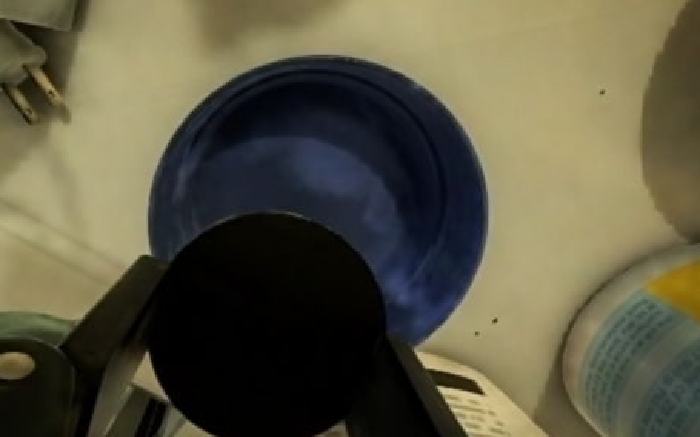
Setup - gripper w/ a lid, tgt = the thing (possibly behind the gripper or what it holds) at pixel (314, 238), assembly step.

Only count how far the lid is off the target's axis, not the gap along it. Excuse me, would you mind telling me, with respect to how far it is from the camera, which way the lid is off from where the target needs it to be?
Too far from the camera
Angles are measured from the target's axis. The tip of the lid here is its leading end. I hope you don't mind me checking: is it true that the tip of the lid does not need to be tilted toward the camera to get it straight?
No
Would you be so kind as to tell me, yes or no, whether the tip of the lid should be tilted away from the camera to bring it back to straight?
No
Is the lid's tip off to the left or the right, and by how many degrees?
The left, 6°
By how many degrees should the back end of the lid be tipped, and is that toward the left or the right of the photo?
6°, toward the left.
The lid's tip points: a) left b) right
a
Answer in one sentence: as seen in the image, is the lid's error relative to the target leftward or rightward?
Its error is leftward.
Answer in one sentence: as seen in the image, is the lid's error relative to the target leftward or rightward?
Its error is leftward.
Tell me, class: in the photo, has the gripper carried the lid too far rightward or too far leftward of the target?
It has carried it too far leftward.
